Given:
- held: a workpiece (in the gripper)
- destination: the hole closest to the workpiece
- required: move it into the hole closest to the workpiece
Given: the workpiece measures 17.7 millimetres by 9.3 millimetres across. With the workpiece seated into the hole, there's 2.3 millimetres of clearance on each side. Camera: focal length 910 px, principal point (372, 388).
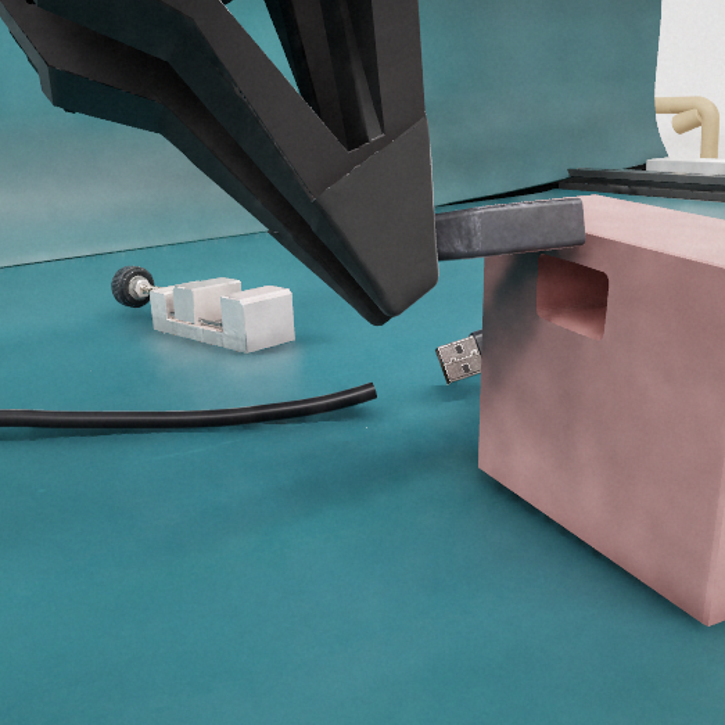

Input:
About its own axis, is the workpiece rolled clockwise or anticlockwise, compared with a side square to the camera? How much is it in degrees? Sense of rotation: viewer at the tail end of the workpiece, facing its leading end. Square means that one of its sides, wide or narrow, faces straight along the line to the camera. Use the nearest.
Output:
anticlockwise, 2 degrees
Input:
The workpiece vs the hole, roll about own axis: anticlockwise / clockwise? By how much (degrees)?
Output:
anticlockwise, 14 degrees
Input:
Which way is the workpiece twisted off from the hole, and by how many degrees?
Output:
Counterclockwise, 14°
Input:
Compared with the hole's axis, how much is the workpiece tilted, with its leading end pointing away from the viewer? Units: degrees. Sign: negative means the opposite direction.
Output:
-3
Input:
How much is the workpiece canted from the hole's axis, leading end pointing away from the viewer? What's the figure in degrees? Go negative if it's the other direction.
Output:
-3
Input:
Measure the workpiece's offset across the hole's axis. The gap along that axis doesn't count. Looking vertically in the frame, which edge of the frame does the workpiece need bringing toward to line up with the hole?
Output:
The bottom edge
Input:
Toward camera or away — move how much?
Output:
1.3 mm away from the camera.
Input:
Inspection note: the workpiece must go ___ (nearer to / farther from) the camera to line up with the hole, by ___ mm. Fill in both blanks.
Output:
Farther from, 1.3 mm
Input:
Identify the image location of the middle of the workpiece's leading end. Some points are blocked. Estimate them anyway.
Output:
(560, 224)
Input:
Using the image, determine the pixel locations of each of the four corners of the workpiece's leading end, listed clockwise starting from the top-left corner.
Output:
(534, 205), (584, 195), (588, 245), (538, 251)
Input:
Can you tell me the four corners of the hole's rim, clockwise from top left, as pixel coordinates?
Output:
(538, 251), (609, 273), (604, 343), (535, 316)
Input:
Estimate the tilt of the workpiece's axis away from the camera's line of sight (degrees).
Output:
56 degrees
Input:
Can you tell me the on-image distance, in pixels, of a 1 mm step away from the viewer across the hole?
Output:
3.1
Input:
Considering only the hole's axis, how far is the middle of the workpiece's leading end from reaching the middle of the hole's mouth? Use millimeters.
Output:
1.4 mm
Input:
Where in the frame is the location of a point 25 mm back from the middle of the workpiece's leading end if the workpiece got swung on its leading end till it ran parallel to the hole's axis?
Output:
(451, 237)
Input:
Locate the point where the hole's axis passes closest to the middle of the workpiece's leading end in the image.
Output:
(564, 296)
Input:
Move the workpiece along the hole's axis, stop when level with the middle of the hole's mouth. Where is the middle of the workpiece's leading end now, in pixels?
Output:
(566, 224)
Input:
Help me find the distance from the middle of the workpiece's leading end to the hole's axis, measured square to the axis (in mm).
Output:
14.3 mm
